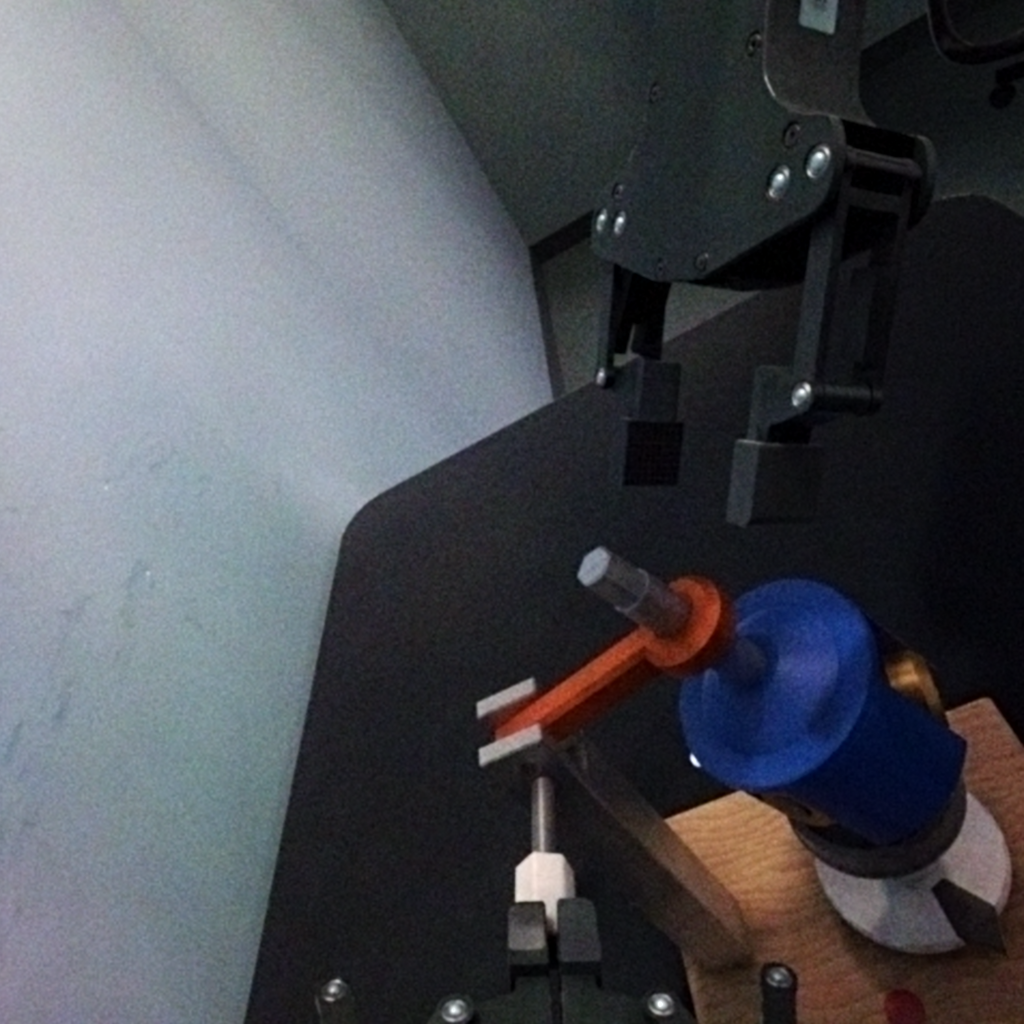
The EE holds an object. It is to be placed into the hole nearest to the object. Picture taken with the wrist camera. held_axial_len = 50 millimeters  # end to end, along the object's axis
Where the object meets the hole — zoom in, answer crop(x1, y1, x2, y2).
crop(470, 690, 660, 880)
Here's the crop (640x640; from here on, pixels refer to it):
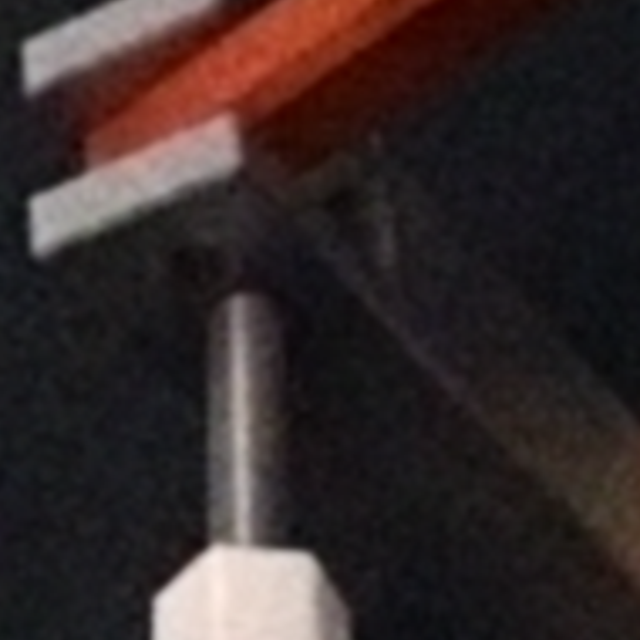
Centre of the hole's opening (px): [194, 271]
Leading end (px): [245, 313]
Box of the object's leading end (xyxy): [208, 286, 281, 339]
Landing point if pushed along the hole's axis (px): [241, 279]

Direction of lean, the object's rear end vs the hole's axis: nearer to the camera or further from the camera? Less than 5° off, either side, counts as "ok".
Nearer

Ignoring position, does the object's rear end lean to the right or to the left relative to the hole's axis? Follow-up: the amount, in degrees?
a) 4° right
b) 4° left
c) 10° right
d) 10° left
b

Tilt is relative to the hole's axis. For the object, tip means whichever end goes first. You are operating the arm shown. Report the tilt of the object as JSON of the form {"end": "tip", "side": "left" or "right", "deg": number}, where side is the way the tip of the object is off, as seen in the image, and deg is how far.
{"end": "tip", "side": "right", "deg": 4}

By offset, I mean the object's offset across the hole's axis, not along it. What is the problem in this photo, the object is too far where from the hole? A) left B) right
B

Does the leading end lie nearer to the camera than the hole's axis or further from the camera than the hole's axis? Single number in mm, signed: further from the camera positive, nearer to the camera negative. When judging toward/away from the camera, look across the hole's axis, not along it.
2

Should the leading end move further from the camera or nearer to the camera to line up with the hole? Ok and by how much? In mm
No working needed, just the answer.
Nearer, 2 mm
